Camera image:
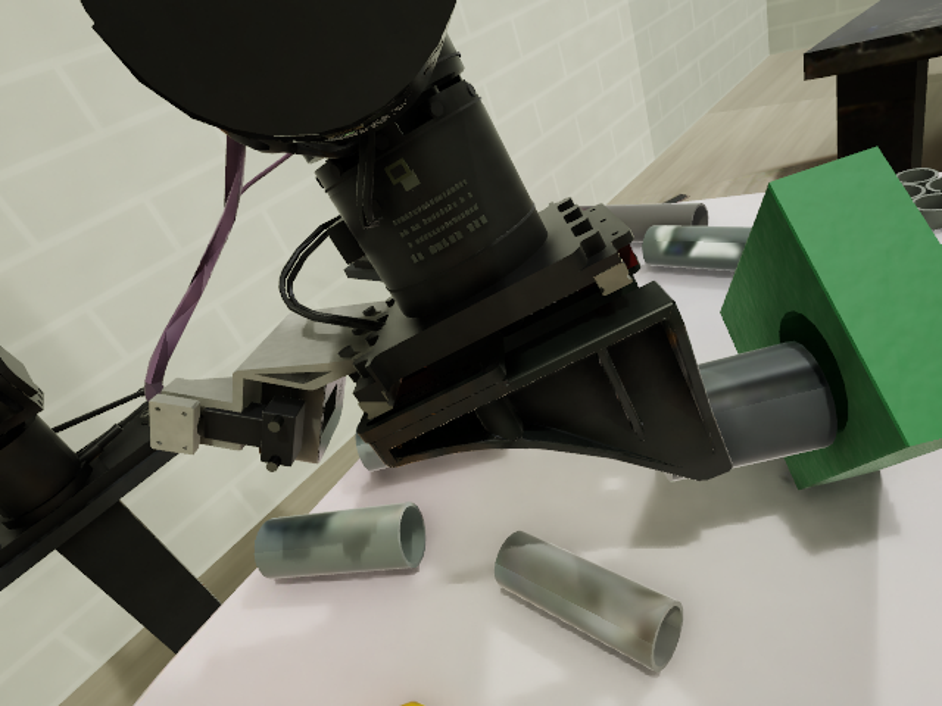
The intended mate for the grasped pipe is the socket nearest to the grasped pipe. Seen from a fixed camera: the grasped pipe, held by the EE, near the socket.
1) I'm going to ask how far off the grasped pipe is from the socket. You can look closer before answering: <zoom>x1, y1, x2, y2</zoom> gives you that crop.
<zoom>632, 260, 942, 570</zoom>
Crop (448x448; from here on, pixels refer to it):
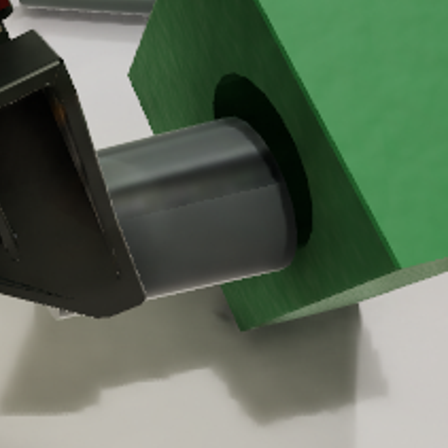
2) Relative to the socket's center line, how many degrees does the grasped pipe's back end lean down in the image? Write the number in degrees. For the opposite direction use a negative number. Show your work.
Leading end at (252, 192)
30 mm back along its center line: (134, 219)
If it were straight, that would be at (135, 224)
The difference has a component of 4.2 px up in the image
At about 3.88 px/mm, that's 4.2 / 3.88 = 1.1 mm
Its back end leans asin(1.1 / 30) = 2° that way, so its leading end points down in the image
Answer: -2
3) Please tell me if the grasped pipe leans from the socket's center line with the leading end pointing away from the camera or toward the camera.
Away
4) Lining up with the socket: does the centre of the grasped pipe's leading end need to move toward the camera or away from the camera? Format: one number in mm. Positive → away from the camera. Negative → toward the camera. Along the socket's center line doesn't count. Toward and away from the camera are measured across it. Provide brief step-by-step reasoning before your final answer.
Leading end at (252, 192), socket at (258, 161)
Gap along the axis ≈ 1.6 mm
Pushed straight in, it lands at (258, 190)
Its miss has a component of 10.6 px away from the camera
Scale that way ≈ 1.51 px/mm
Offset = 10.6 / 1.51 = 7.0 mm
Answer: -7.0
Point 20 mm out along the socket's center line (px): (177, 183)
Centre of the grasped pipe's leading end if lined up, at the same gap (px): (251, 163)
